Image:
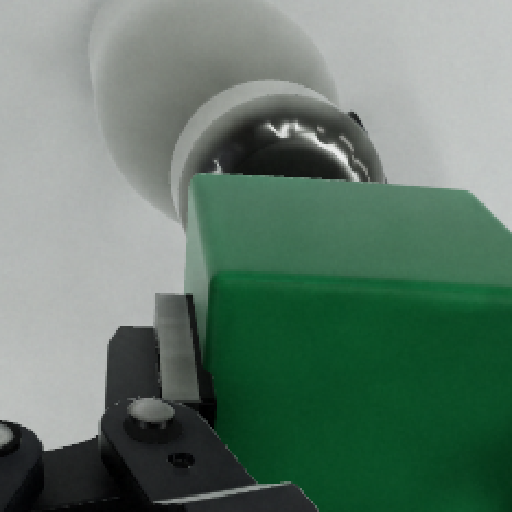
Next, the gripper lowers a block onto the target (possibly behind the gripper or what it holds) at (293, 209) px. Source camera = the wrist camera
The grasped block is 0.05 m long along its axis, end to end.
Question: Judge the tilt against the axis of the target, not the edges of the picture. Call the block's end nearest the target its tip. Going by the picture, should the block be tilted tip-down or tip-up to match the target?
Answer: tip-down

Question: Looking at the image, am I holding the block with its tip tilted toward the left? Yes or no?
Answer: No

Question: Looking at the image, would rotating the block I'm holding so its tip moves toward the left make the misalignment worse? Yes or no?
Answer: No

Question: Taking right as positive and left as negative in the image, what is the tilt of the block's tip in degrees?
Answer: 3°

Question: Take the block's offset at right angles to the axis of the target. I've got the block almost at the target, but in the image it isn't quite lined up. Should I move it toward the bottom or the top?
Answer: top

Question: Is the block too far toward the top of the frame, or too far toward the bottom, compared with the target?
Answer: Too far toward the bottom

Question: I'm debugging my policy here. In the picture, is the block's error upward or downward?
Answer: Downward
